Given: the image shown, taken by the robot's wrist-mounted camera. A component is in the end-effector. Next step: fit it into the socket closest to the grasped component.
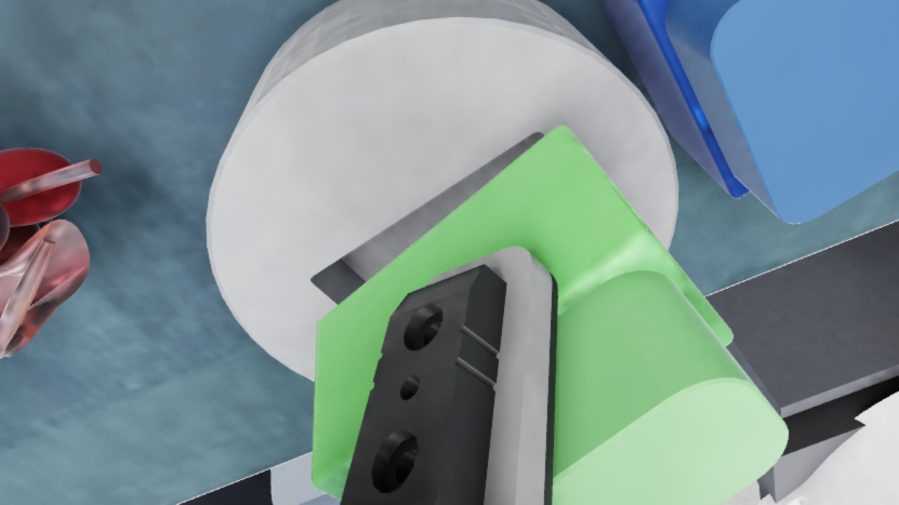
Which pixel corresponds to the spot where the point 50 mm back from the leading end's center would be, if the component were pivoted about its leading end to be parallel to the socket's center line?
(539, 497)

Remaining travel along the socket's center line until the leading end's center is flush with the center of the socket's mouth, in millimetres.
18.6 mm

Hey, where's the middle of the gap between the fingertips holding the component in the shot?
(552, 366)

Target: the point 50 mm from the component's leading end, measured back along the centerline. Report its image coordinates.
(561, 489)

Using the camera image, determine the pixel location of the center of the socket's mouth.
(460, 252)

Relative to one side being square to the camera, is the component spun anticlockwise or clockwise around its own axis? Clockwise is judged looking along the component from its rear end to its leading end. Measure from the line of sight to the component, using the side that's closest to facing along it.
Anticlockwise

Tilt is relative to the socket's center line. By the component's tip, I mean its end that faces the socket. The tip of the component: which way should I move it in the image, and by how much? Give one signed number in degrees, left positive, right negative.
-3.7°

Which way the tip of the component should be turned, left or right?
It should be turned to the right.

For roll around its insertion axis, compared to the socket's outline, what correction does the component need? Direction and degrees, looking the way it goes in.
Clockwise 5.4°

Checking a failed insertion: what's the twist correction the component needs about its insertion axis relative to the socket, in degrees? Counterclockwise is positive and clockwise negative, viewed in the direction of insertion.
-5.4°

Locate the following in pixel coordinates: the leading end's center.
(482, 268)

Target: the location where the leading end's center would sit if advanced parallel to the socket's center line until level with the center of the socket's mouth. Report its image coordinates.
(470, 218)

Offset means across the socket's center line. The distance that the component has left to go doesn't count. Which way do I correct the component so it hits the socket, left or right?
left

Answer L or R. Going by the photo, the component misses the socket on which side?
R

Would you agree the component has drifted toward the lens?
Yes

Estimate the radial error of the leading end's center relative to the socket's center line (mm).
10.1 mm
